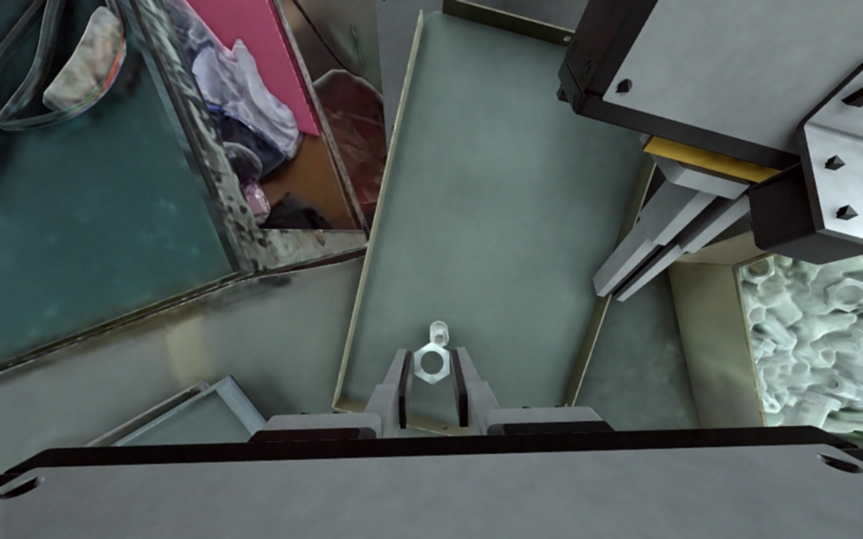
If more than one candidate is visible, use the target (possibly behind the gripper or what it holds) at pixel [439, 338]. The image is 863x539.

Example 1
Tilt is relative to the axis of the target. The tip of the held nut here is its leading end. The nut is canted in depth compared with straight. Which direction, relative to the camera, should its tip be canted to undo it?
Toward the camera

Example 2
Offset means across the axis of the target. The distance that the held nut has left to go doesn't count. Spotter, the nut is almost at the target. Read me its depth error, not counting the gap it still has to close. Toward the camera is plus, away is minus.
-1.8 mm

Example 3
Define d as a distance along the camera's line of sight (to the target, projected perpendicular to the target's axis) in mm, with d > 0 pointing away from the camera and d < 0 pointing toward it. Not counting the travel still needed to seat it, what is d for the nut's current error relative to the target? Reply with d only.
1.8

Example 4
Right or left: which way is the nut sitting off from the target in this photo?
left

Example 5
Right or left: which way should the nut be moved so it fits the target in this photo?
right
